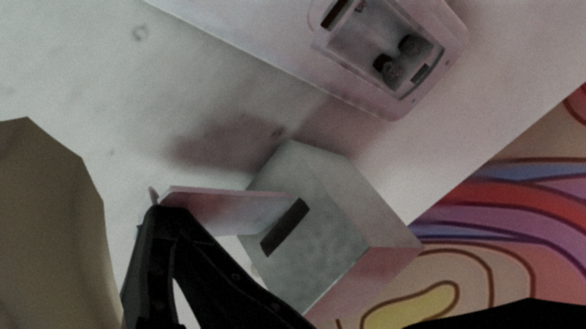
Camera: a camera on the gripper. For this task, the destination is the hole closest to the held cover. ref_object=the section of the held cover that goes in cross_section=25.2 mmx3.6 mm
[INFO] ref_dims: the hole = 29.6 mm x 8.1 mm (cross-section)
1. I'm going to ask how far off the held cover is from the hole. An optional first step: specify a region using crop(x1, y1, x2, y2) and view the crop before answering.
crop(110, 39, 400, 329)
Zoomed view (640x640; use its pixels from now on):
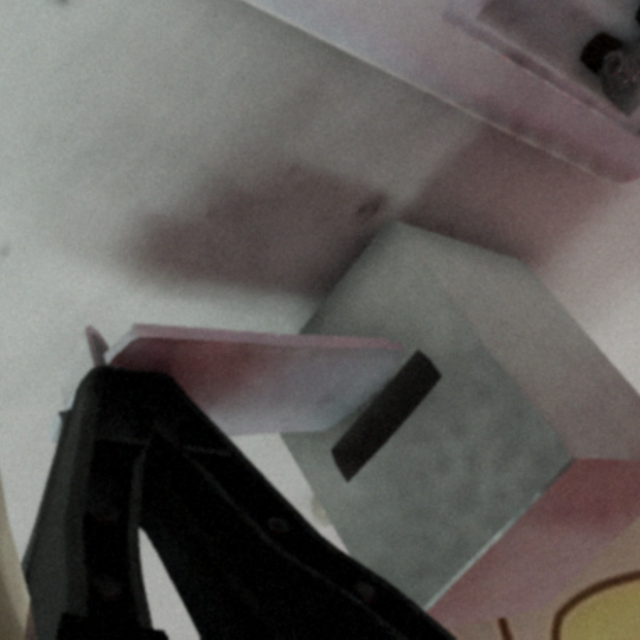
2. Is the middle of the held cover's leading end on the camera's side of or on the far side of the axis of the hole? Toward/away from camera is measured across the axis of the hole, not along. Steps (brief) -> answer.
Leading end at [372, 387], hole at [383, 416]
Gap along the axis ≈ 1.6 mm
Pushed straight in, it lands at [377, 387]
Its miss has a component of 8.8 px away from the camera
Scale that way ≈ 4.07 px/mm
Offset = 8.8 / 4.07 = 2.2 mm
Final answer: Far side
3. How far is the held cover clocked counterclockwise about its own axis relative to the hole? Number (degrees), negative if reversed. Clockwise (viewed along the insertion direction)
-6
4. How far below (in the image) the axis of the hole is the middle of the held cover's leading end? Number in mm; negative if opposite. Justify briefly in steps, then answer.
Leading end at [372, 387], hole at [383, 416]
Gap along the axis ≈ 1.6 mm
Pushed straight in, it lands at [377, 387]
Its miss has a component of 28.2 px up in the image
Scale that way ≈ 5.32 px/mm
Offset = 28.2 / 5.32 = 5.3 mm
Final answer: -5.3
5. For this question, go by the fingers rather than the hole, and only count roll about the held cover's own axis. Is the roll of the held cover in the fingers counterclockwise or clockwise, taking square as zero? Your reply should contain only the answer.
Clockwise
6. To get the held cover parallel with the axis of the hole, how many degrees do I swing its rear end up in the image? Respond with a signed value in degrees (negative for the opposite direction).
4
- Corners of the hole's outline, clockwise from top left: [420, 346], [443, 378], [348, 484], [328, 452]
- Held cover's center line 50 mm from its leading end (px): [152, 385]
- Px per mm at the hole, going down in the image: 5.4
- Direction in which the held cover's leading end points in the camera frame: [0.63, 0.09, 0.77]
